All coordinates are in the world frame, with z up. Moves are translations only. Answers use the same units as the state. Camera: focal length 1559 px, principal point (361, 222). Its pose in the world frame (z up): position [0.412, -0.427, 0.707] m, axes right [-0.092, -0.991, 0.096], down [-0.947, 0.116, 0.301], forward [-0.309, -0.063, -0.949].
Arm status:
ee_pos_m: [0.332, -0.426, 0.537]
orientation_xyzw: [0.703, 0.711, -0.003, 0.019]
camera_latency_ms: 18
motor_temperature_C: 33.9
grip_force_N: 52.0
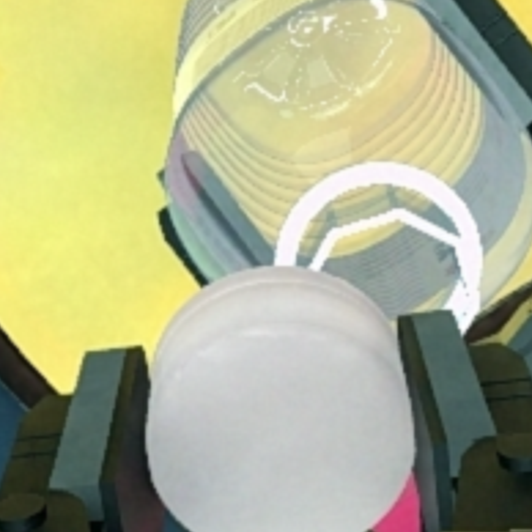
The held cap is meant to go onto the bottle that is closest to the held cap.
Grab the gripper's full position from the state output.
[0.332, -0.426, 0.537]

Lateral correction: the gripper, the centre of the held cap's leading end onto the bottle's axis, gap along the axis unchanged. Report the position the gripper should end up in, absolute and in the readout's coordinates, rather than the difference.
[0.331, -0.443, 0.537]

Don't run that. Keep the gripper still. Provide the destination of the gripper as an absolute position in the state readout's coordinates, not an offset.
[0.332, -0.426, 0.537]
